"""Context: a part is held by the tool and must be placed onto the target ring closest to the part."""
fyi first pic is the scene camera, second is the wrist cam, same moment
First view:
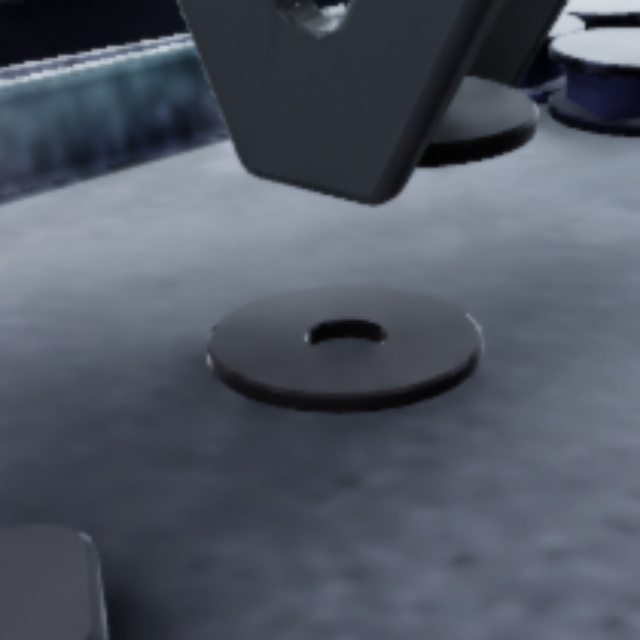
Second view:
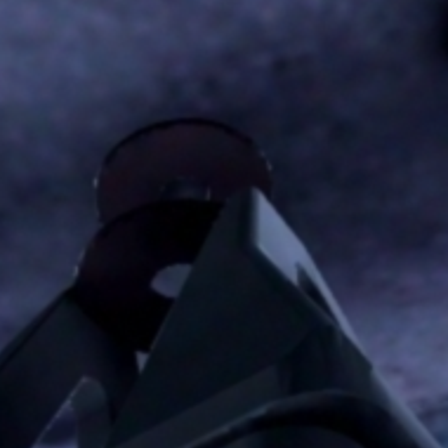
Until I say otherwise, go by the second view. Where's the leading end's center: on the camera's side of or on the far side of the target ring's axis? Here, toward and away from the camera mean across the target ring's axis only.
camera's side
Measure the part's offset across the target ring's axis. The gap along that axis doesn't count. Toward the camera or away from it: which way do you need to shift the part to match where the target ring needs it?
Away
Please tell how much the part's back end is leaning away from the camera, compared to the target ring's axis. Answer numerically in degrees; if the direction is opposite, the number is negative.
0
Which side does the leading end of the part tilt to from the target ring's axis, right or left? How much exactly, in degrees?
0 degrees
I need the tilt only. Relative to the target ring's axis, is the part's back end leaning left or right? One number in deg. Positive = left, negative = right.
0
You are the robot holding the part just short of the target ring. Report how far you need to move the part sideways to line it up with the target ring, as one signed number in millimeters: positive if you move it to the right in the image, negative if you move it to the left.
+2.3 mm
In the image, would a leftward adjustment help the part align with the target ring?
No
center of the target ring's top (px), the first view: [345, 334]
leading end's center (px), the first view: [387, 126]
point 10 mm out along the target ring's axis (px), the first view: [342, 245]
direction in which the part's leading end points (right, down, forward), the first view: [-0.03, 0.87, 0.49]
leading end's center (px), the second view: [178, 276]
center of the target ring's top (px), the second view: [184, 198]
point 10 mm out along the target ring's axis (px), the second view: [189, 239]
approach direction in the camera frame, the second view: [-0.14, -0.61, 0.78]
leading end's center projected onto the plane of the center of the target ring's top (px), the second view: [168, 175]
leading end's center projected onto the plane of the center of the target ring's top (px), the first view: [391, 344]
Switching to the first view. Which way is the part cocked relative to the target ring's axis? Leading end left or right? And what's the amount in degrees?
0 degrees
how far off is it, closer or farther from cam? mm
closer, 2.7 mm
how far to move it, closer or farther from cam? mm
farther, 2.7 mm
